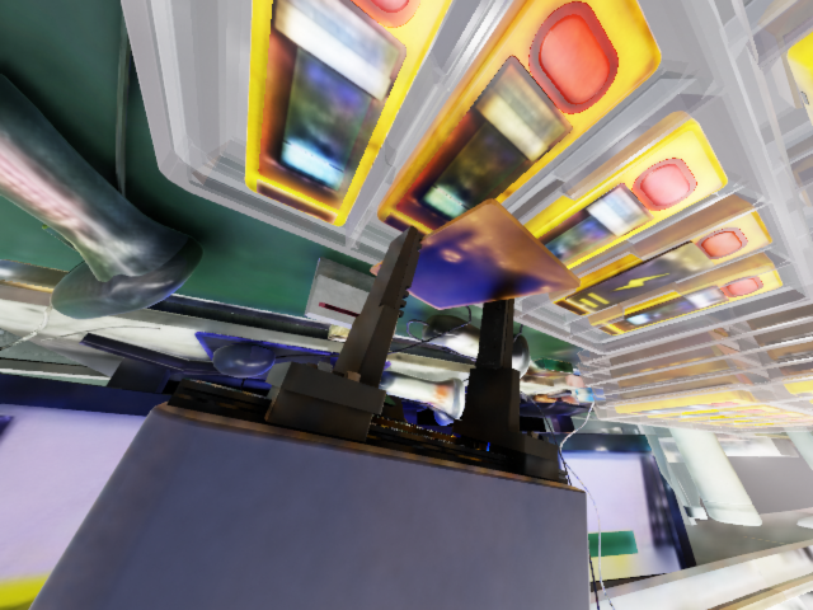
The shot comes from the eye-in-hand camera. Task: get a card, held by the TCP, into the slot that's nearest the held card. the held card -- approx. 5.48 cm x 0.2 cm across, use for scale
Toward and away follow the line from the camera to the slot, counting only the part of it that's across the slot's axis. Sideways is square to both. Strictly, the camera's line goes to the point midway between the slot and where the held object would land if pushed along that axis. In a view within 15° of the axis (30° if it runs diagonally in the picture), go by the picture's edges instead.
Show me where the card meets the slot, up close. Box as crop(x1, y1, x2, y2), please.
crop(290, 160, 670, 540)
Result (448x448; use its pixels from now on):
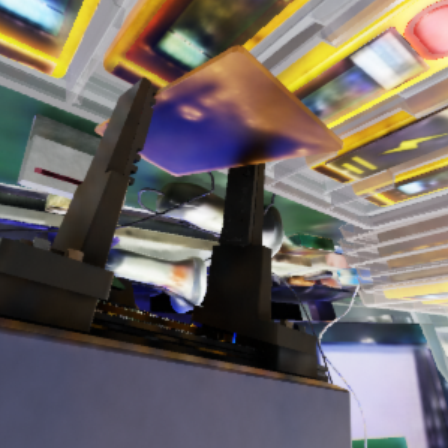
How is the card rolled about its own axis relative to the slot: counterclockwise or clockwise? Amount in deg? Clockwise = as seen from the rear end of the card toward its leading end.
Clockwise, 7°
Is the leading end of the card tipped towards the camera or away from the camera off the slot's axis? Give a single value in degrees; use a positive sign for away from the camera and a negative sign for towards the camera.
4
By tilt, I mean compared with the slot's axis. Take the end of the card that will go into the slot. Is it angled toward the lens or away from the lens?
Away from the lens
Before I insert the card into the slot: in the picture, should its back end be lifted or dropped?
Lifted
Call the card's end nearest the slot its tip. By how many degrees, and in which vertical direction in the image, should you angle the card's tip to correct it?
4° down
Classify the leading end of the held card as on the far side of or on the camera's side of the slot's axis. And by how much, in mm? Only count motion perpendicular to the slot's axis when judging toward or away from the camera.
Far side, 0.7 mm
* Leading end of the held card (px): (137, 154)
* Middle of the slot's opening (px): (77, 182)
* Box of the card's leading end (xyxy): [93, 127, 176, 176]
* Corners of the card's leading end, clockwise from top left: (94, 127), (176, 173), (175, 176), (93, 131)
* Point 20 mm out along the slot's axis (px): (88, 177)
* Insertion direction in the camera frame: [-0.55, 0.21, 0.81]
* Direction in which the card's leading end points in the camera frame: [-0.53, 0.12, 0.84]
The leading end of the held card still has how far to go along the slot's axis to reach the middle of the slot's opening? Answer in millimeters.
Hard to tell from this far: roughly 77 to 101 mm. A closer look would help.
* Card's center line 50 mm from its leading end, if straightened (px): (207, 121)
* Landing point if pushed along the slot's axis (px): (78, 181)
